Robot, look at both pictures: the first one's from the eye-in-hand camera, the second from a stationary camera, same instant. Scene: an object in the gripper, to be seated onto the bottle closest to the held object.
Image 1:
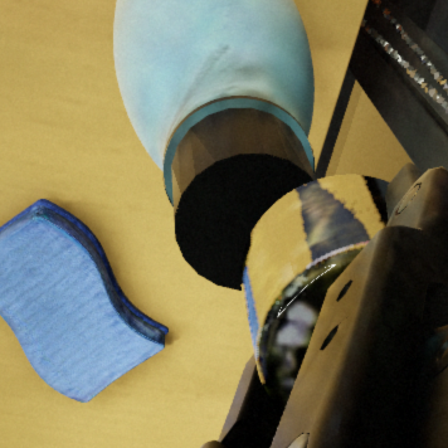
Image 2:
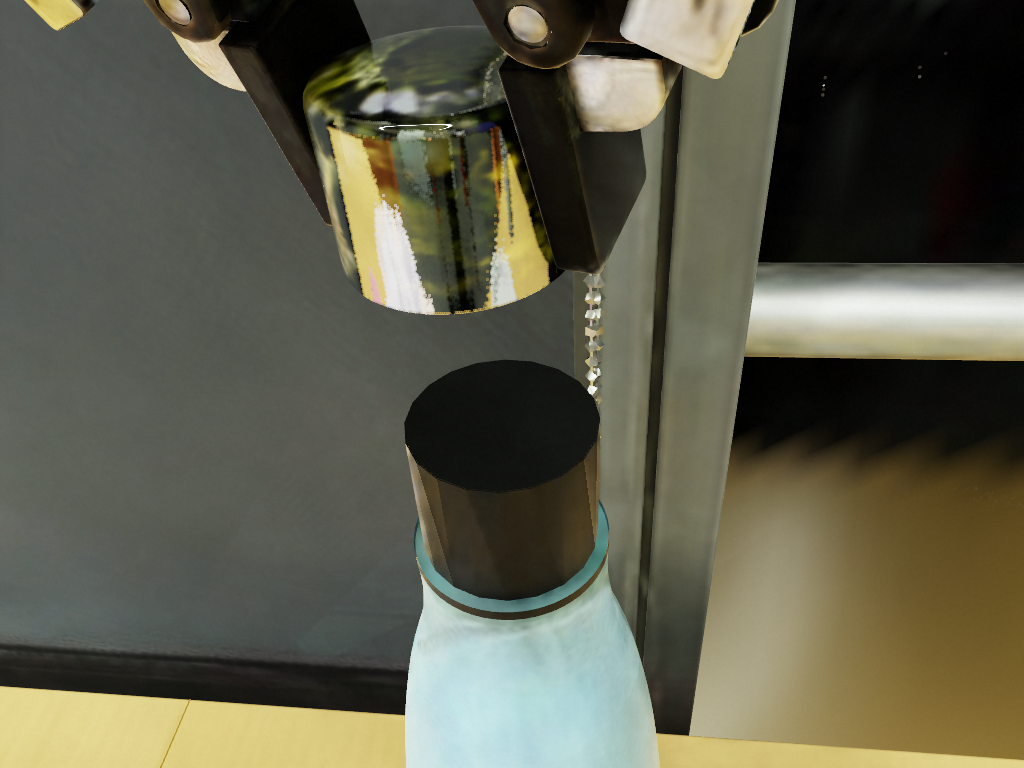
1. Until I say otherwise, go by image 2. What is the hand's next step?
Move the object 3.8 mm right and 14.3 mm toward the camera. Then guide it straight on.

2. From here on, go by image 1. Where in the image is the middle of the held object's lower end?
x=340, y=267

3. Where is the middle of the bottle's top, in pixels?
x=251, y=225

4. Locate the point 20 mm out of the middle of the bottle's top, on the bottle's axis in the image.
x=262, y=270

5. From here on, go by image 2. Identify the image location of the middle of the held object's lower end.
x=460, y=248

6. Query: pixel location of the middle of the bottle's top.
x=501, y=419

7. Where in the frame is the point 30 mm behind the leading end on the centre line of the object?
x=437, y=65

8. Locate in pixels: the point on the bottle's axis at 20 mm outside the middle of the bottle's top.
x=492, y=324

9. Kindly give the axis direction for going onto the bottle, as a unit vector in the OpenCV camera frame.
[0.06, 0.77, 0.64]

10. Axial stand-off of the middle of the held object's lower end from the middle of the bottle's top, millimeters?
25.8 mm

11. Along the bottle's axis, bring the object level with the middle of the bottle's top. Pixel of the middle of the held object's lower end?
x=474, y=369

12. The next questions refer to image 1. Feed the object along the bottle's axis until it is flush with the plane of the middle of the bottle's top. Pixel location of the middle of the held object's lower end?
x=317, y=210

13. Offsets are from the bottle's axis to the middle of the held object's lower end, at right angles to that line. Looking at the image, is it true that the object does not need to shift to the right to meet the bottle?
Yes
